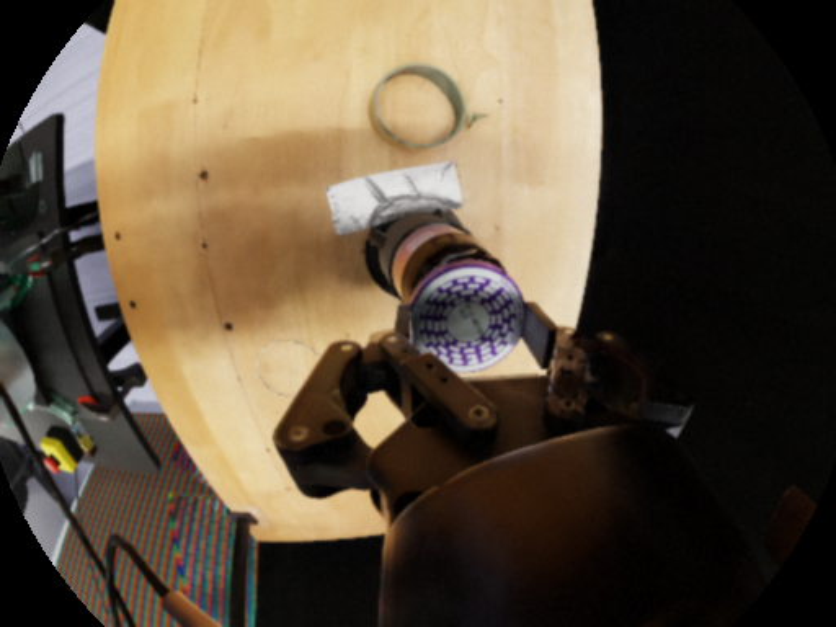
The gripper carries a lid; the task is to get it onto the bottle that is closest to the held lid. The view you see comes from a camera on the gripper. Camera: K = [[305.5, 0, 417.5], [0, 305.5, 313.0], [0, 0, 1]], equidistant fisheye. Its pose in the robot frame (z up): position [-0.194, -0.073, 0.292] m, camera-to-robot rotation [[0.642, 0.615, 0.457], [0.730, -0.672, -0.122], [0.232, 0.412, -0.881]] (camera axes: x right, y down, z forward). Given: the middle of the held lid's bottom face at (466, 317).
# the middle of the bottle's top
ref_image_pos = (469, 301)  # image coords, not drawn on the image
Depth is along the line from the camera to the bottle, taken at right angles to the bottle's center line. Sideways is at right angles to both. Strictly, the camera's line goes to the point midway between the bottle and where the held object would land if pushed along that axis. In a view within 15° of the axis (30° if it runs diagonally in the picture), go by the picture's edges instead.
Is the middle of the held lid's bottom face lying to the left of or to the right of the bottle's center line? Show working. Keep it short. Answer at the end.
Leading end at (466, 317), bottle at (469, 301)
Gap along the axis ≈ 13.2 mm
Pushed straight on, it lands at (458, 307)
Its miss has a component of 12.9 px to the left
Scale that way ≈ 1.65 px/mm
Offset = 12.9 / 1.65 = 7.8 mm
So: left
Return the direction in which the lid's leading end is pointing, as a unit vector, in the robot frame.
[0.15, 0.15, -0.98]
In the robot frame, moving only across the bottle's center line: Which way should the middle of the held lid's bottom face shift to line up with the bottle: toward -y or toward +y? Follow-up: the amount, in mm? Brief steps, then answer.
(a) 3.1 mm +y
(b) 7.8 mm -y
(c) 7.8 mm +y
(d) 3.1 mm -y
Move to the right ≈ 7.8 mm, along [-0.02, 1.00, 0.00]
Move away from the viewer ≈ 2.4 mm, along [1.00, 0.02, 0.00]
y: 7.8 × 1.0 + 2.4 × 0.02 = 7.8 mm
So: c
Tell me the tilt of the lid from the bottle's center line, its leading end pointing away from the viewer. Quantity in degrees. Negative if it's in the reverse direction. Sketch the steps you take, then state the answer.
Leading end at (466, 317)
10 mm back along its center line: (469, 324)
If it were straight, that would be at (473, 324)
The difference has a component of 2.3 px toward the viewer
At about 1.5 px/mm, that's 2.3 / 1.5 = 1.5 mm
Its back end leans asin(1.5 / 10) = 9° that way, so its leading end points away from the viewer
So: +9
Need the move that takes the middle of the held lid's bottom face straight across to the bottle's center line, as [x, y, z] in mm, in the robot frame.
[2.2, 7.9, 0.0]
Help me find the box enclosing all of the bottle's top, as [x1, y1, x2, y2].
[421, 252, 512, 344]
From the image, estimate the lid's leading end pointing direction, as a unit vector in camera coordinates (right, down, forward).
[-0.02, -0.41, 0.91]
